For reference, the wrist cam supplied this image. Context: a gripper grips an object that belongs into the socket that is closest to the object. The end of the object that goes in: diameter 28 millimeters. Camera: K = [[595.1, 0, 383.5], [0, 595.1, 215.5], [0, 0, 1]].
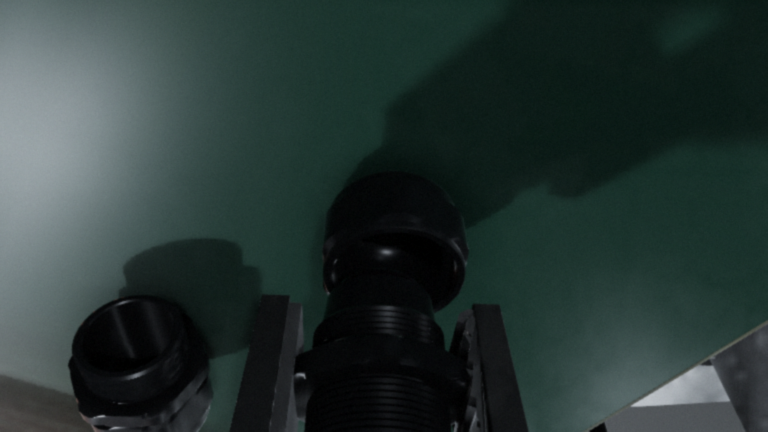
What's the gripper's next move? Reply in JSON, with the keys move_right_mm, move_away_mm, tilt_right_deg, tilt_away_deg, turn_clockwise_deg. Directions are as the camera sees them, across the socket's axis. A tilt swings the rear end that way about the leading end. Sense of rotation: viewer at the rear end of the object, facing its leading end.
{"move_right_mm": 4.1, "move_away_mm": -1.5, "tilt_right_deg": 1, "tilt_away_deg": -7, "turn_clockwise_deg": 0}
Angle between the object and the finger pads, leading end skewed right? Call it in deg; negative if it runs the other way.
0
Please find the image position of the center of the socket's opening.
(394, 278)
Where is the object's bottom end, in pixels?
(379, 290)
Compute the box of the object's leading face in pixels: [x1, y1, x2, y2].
[336, 265, 421, 313]
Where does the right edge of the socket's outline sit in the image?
(456, 277)
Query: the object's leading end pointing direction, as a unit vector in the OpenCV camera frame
[0.00, -0.75, 0.66]
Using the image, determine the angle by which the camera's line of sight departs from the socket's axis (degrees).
48°
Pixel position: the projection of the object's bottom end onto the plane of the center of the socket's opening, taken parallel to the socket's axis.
(379, 282)
